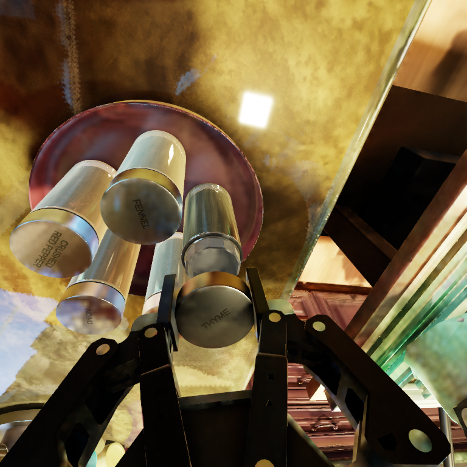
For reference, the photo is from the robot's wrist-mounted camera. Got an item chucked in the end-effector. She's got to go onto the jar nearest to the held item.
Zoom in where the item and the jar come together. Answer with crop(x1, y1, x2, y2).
crop(150, 210, 290, 350)
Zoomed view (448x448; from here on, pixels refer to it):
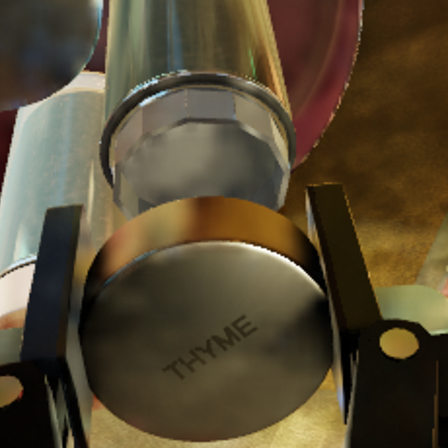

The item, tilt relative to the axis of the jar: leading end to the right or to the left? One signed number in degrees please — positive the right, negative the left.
0

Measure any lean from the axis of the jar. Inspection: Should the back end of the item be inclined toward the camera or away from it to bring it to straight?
The back end should be inclined 11° away from the camera.

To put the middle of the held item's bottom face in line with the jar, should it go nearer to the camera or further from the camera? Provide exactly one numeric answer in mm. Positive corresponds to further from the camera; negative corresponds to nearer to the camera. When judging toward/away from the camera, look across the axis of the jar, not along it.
2.5

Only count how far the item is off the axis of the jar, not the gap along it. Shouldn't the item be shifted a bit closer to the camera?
No
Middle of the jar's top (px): (201,186)
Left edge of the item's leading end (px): (83,310)
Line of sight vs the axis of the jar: 43°
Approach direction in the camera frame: [-0.11, -0.58, 0.81]
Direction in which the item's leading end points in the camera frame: [-0.11, -0.41, 0.90]
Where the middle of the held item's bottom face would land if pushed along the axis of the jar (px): (198,177)
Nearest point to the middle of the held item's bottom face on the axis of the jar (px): (210,307)
